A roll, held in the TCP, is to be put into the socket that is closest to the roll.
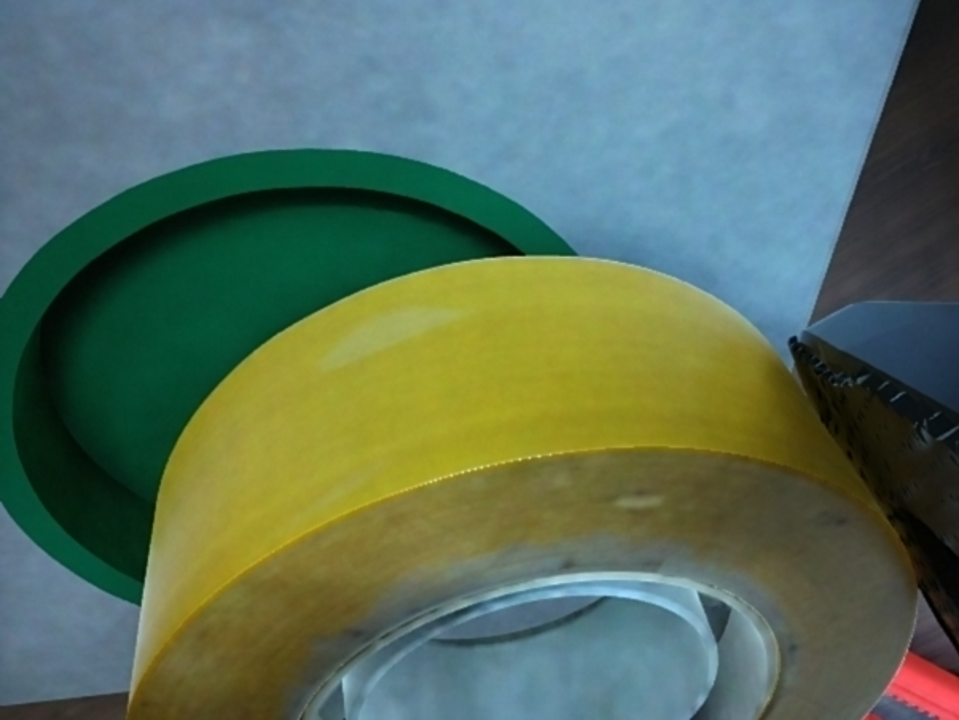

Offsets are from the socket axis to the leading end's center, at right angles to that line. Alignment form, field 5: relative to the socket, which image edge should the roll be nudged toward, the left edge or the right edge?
Left edge
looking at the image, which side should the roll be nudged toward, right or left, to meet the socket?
left
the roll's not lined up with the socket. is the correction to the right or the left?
to the left
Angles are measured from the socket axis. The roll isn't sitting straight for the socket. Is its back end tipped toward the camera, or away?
Away
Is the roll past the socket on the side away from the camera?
No
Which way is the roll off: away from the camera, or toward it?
toward
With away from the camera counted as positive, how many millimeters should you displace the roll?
3 mm
